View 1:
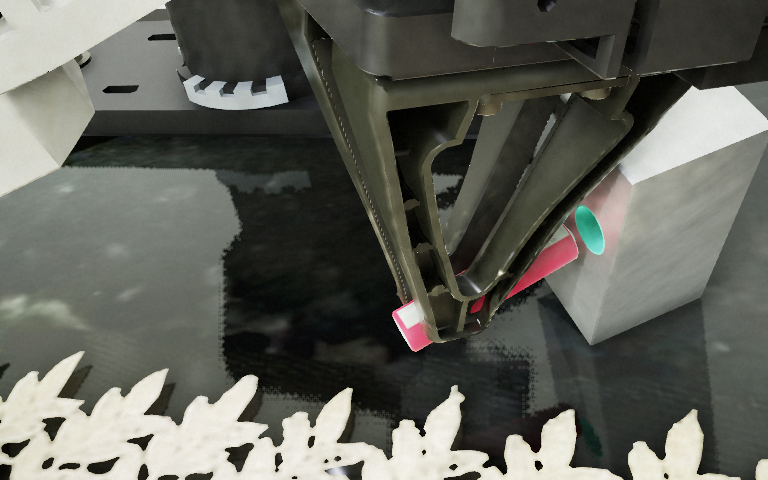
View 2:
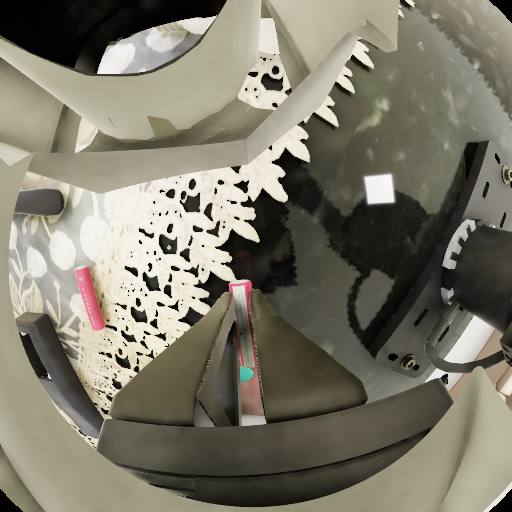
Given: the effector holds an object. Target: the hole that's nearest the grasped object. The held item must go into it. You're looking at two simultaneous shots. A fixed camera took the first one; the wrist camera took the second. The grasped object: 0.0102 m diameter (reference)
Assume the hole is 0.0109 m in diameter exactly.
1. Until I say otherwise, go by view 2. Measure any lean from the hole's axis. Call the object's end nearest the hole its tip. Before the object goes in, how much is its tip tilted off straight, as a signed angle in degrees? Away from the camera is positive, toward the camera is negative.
-10.0°
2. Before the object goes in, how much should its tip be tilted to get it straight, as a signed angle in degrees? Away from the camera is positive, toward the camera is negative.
+10.0°
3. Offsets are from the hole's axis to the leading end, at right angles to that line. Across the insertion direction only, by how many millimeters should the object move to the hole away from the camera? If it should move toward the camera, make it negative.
-3.8 mm
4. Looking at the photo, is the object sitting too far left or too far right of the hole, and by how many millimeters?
Too far right, 5.2 mm
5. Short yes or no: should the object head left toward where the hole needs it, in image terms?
Yes
